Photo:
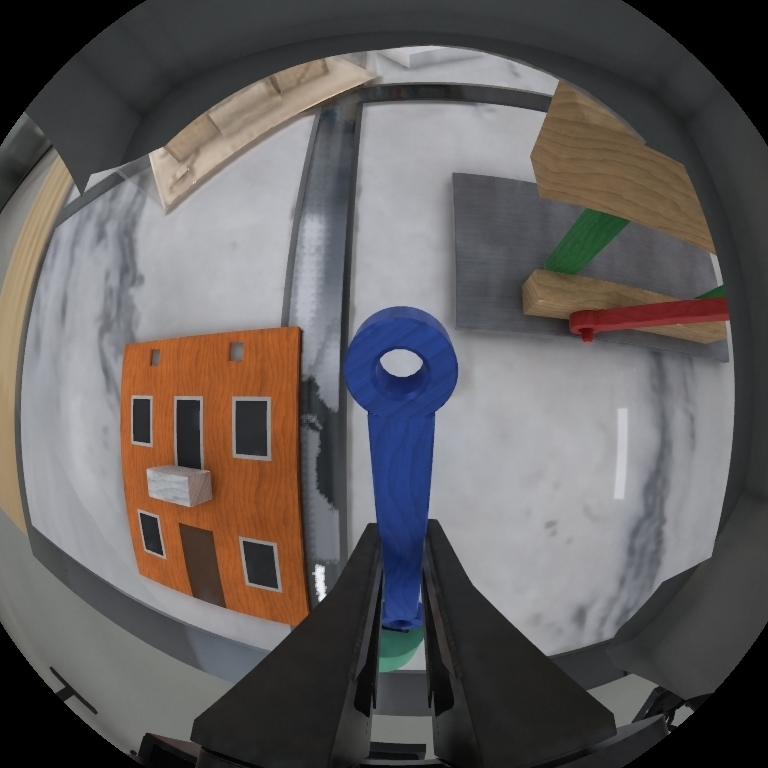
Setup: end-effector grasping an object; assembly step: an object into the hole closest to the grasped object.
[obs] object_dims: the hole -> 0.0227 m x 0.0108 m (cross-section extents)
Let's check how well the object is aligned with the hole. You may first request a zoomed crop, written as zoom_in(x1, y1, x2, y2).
zoom_in(340, 550, 480, 690)
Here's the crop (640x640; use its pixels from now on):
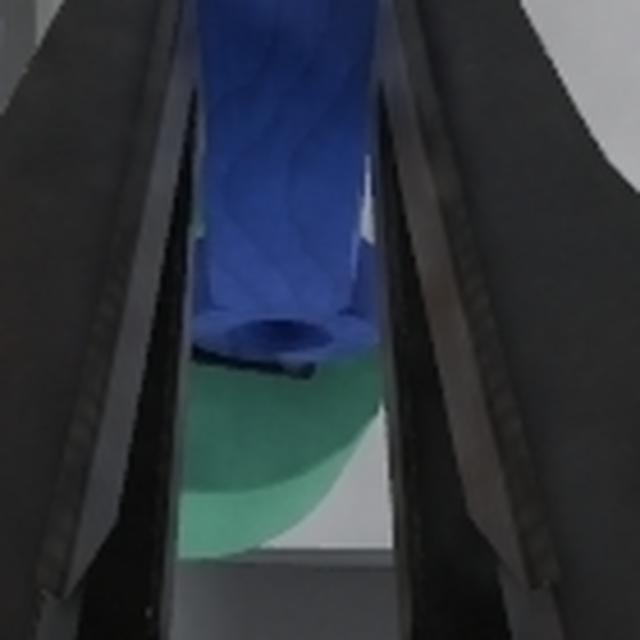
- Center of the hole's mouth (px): (210, 320)
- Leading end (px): (282, 326)
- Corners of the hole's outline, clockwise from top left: (122, 265), (312, 296), (301, 373), (104, 341)
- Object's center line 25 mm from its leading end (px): (283, 251)
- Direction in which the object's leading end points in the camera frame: [0.04, 0.89, 0.46]
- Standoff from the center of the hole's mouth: 3 mm
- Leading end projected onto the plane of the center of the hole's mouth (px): (279, 335)
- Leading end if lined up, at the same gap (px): (212, 311)

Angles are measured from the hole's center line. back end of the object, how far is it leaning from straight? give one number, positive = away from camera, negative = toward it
-5°

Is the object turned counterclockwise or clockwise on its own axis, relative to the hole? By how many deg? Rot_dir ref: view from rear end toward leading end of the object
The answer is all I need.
4° counterclockwise

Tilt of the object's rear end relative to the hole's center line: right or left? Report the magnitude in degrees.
6° left

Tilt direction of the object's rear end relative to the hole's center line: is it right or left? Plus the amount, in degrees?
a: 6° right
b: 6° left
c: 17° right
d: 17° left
b
